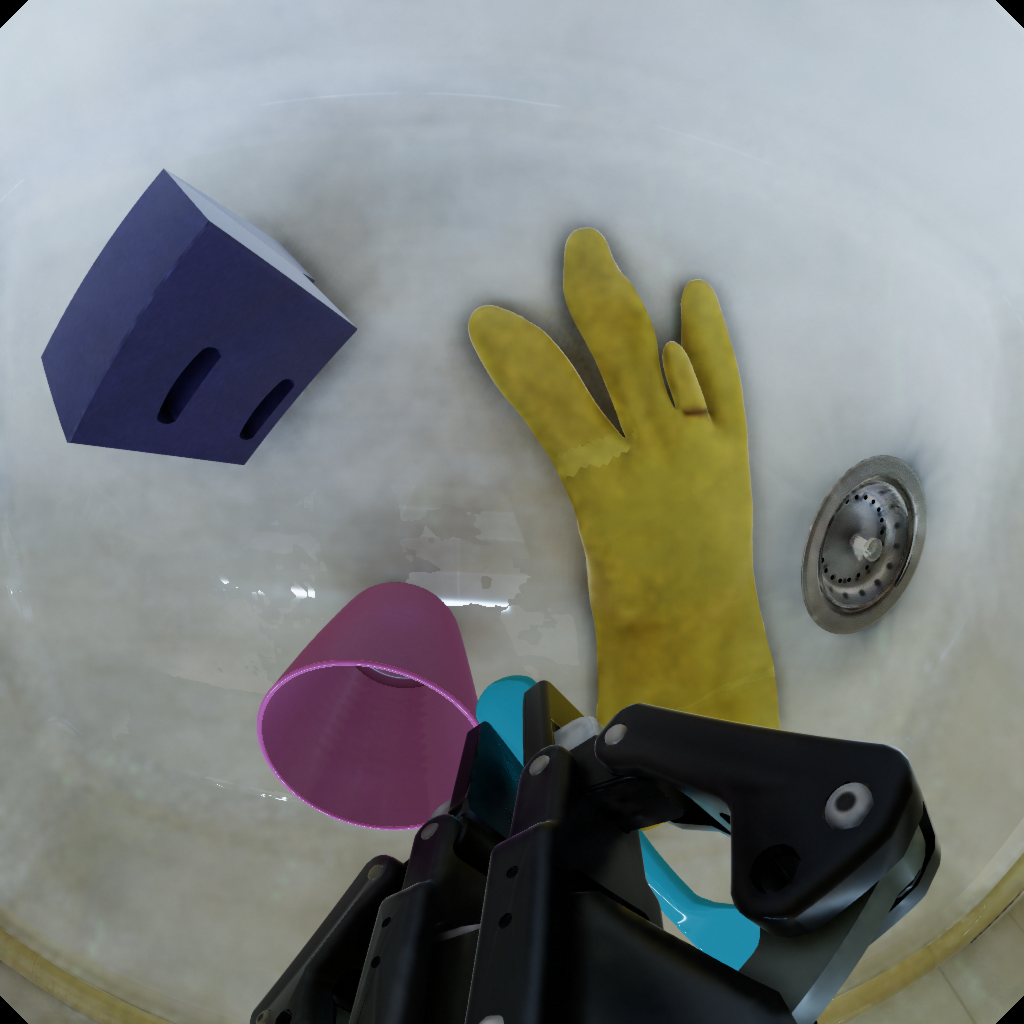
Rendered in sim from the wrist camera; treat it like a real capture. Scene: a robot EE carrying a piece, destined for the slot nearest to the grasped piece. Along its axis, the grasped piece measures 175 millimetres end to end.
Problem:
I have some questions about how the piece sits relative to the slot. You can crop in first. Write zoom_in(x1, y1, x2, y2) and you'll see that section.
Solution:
zoom_in(0, 340, 610, 950)
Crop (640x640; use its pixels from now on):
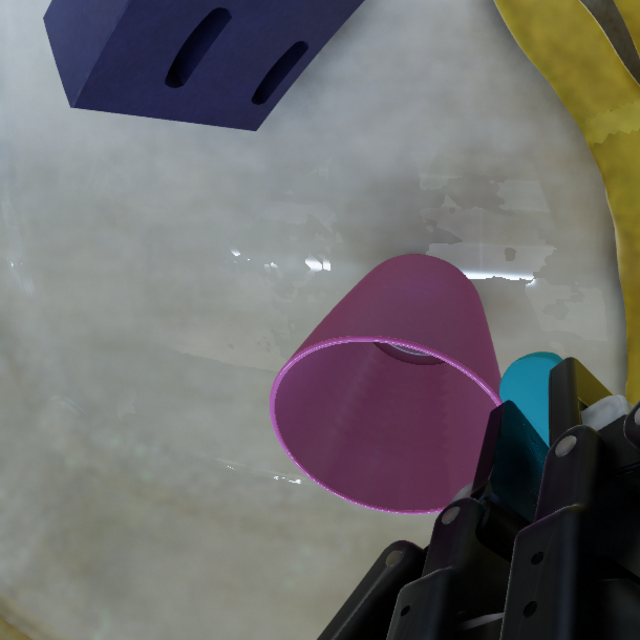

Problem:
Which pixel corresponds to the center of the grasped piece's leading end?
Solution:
(515, 360)

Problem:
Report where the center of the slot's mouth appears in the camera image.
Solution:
(278, 73)

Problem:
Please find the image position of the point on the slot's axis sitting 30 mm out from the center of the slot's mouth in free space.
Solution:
(327, 137)

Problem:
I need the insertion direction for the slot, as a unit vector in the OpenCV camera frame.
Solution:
[-0.69, -0.72, 0.12]

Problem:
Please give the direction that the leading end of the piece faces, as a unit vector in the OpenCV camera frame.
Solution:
[-0.60, -0.75, 0.27]

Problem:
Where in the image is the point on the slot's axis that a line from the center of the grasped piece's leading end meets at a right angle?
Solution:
(522, 357)

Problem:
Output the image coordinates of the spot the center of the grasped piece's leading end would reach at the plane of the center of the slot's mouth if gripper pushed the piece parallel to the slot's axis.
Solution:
(279, 85)

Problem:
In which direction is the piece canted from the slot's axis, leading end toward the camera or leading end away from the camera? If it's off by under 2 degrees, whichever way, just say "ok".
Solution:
away

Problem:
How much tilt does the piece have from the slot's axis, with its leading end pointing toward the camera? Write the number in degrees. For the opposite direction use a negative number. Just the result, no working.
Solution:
-8

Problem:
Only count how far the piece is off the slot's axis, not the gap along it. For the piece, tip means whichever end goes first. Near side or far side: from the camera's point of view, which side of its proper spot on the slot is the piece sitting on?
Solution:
Far side

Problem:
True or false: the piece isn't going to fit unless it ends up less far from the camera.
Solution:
True

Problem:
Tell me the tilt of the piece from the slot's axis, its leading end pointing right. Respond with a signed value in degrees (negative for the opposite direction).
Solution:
7

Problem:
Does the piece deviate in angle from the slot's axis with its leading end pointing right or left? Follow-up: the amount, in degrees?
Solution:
right, 7 degrees
